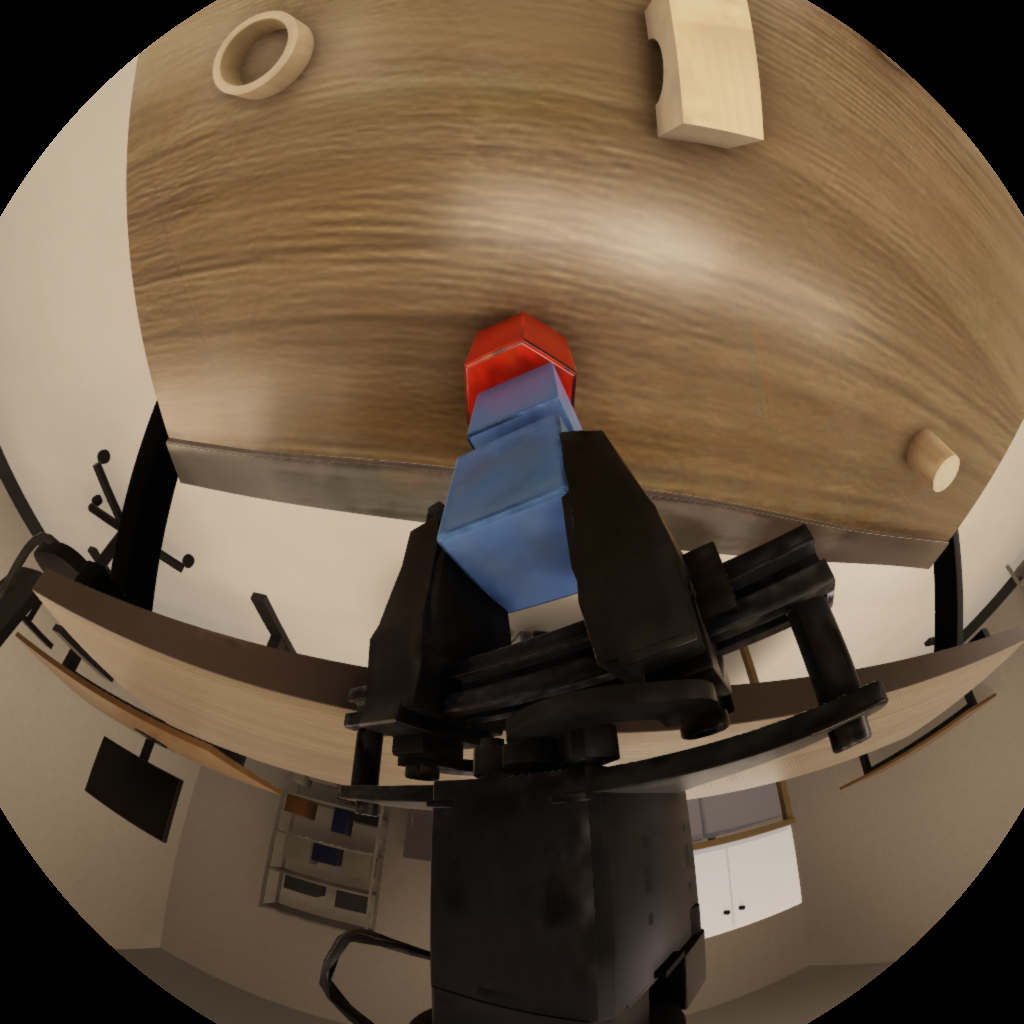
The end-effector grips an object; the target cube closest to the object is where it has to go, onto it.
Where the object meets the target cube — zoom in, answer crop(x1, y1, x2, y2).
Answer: crop(400, 330, 710, 640)
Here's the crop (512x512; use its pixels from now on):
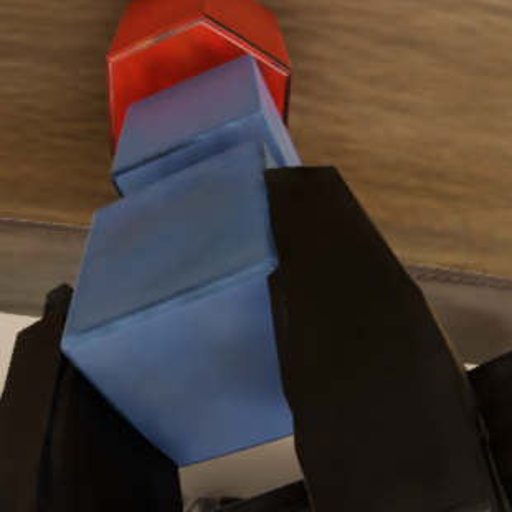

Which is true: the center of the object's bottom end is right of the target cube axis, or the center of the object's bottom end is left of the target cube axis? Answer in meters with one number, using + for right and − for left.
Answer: -0.0005

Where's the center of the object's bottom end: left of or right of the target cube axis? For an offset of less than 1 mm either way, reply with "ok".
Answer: ok

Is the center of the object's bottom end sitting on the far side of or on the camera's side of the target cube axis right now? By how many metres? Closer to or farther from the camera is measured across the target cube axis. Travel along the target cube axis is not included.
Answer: far side, 0.0001 m

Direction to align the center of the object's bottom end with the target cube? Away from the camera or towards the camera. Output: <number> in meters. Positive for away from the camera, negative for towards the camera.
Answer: -0.0001

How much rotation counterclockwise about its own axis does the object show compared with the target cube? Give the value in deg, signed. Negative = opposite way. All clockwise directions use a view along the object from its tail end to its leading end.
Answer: 3

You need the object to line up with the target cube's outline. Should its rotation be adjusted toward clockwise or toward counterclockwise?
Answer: It should be adjusted toward clockwise.

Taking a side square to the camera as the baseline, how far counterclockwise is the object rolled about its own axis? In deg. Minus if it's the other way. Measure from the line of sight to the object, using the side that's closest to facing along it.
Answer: 27

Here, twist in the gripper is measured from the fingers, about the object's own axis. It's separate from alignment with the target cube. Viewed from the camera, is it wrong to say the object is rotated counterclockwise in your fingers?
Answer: Yes

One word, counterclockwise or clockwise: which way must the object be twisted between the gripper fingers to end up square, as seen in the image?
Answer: counterclockwise
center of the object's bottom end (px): (216, 246)
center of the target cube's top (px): (219, 214)
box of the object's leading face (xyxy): [88, 134, 335, 336]
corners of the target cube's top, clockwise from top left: (103, 175), (262, 109), (325, 252), (183, 301)
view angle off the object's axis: 36 degrees
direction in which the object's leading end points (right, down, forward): [0.04, -0.65, 0.76]

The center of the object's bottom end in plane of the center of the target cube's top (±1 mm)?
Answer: no
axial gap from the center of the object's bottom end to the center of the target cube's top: 0.0094 m
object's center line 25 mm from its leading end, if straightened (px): (217, 358)
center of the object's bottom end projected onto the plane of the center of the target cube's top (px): (216, 214)
